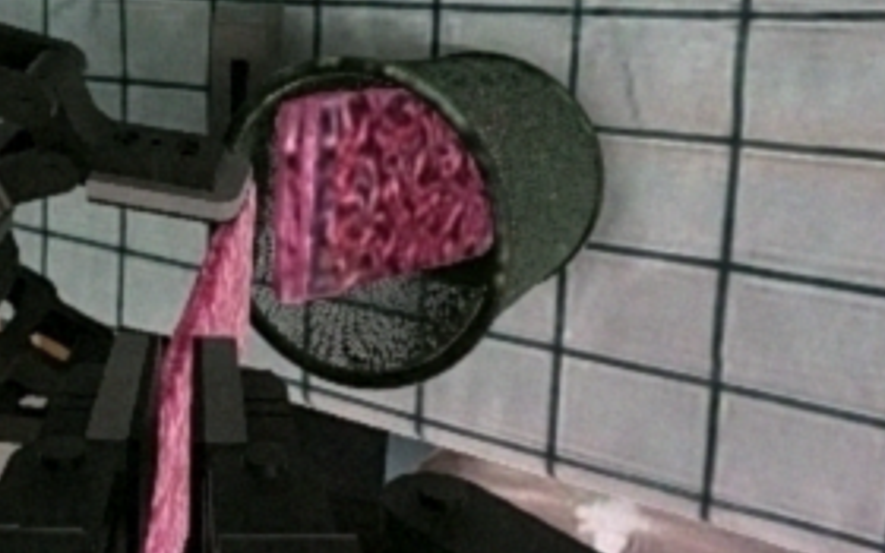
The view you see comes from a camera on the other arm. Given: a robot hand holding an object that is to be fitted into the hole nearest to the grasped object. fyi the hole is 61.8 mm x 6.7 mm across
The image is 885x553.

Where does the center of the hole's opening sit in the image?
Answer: (237, 146)
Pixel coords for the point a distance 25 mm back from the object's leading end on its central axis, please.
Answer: (222, 324)
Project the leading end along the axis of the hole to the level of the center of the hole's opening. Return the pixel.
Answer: (245, 179)
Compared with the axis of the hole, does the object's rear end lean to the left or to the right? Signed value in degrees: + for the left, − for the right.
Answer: 12
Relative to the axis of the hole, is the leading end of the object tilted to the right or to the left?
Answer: Right
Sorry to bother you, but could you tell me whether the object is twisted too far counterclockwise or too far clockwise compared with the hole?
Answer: Clockwise
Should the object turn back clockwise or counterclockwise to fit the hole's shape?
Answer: counterclockwise
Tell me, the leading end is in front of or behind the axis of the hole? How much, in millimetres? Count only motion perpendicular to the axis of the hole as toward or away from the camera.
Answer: 12 mm behind
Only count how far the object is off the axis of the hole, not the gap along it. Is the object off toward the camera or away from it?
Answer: away
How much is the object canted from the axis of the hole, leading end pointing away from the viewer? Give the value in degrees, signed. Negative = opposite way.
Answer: -15
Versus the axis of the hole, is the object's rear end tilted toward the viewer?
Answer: No
